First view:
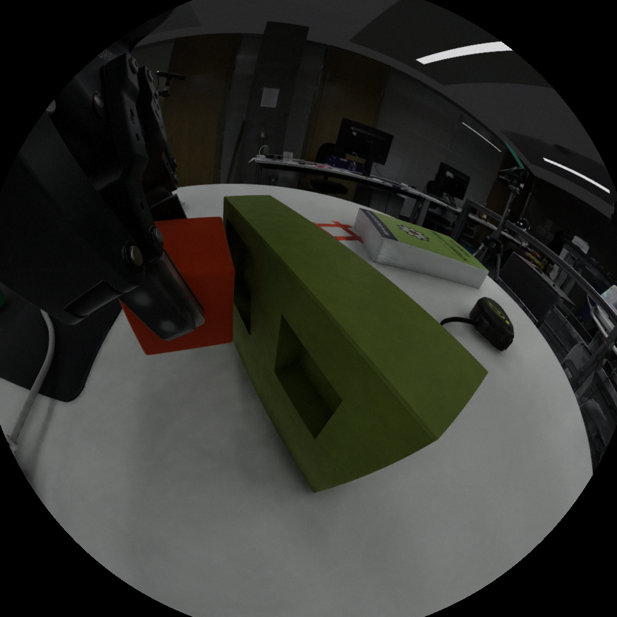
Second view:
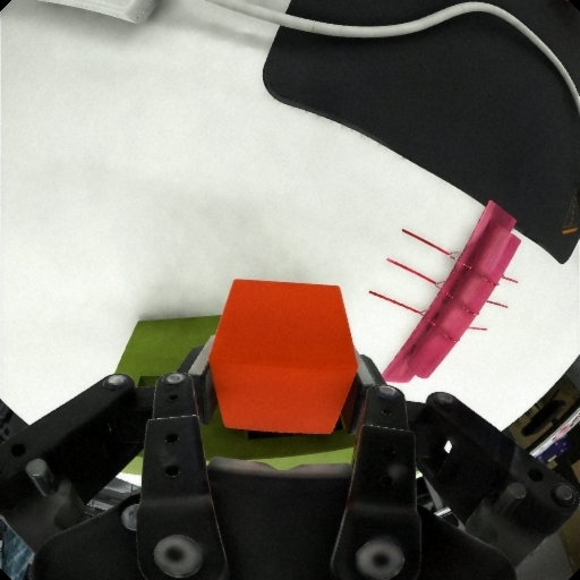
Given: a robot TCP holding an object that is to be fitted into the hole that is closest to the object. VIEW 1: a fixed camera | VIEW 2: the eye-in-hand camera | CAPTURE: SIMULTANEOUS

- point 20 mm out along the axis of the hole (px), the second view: [290, 369]
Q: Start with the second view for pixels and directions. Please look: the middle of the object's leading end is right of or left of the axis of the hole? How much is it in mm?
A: 5.7 mm left
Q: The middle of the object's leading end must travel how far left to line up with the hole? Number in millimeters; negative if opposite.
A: -5.7
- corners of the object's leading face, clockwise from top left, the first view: [222, 215], [235, 269], [233, 343], [220, 283]
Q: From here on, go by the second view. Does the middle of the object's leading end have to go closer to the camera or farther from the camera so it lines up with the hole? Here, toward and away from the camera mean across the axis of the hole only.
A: farther
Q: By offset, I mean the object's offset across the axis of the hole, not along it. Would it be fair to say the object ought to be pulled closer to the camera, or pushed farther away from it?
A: pushed
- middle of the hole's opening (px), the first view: [236, 274]
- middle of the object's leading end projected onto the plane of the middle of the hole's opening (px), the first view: [239, 275]
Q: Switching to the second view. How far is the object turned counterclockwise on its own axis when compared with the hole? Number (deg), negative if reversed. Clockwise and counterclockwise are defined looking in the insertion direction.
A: -7
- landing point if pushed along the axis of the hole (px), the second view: [281, 398]
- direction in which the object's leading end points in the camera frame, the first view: [0.89, -0.13, 0.45]
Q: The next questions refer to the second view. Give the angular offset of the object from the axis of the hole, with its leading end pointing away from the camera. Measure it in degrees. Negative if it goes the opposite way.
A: +1
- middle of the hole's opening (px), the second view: [291, 393]
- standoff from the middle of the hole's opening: 7.5 mm
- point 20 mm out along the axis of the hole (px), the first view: [201, 280]
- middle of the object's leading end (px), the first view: [225, 278]
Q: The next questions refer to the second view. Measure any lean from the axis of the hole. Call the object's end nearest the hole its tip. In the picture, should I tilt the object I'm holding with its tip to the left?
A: No
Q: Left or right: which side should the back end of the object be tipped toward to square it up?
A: Left
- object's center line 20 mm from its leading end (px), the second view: [282, 365]
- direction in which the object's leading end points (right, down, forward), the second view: [-0.07, 0.83, 0.56]
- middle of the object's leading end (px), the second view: [280, 390]
